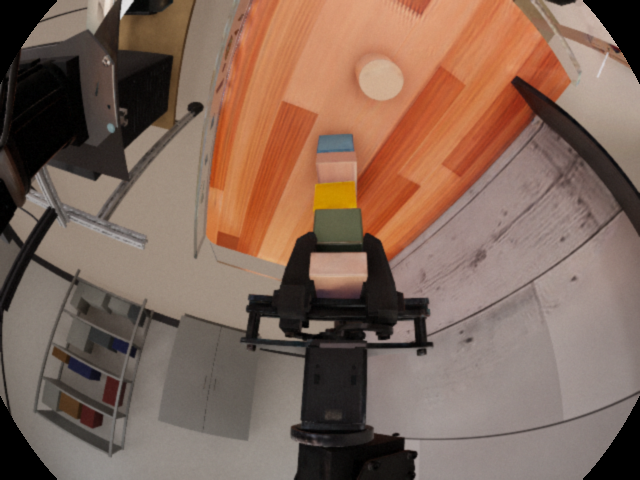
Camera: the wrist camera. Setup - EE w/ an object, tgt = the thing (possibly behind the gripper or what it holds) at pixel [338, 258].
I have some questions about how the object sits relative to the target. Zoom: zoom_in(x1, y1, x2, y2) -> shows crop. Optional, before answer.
zoom_in(290, 190, 390, 290)
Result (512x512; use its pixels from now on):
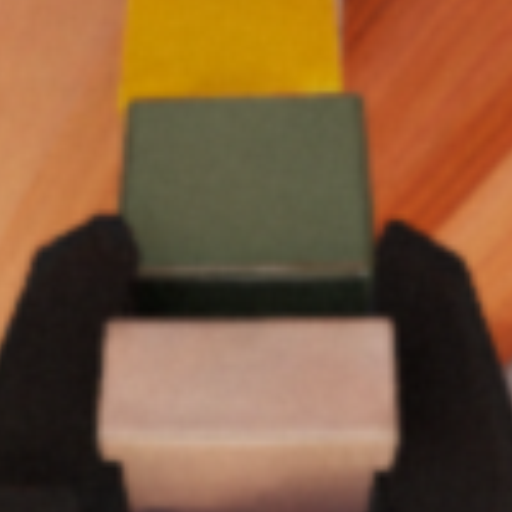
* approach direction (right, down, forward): [0.06, -0.78, 0.62]
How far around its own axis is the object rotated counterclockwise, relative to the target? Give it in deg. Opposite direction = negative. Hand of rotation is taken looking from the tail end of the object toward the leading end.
-1
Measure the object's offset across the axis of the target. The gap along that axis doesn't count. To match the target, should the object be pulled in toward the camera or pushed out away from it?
Pushed out
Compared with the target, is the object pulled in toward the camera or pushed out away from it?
Pulled in
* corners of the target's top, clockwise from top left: [109, 277], [380, 272], [370, 412], [138, 415]
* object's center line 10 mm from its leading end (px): [249, 467]
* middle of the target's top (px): [249, 350]
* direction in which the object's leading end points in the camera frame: [0.06, -0.79, 0.60]
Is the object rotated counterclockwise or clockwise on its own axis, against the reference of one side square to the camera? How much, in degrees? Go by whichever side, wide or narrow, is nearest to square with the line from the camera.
counterclockwise, 2°
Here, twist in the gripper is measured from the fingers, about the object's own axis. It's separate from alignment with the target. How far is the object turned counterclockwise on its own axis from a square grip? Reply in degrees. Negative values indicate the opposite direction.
2
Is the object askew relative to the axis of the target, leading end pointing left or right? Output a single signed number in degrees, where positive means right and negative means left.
0
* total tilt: 1°
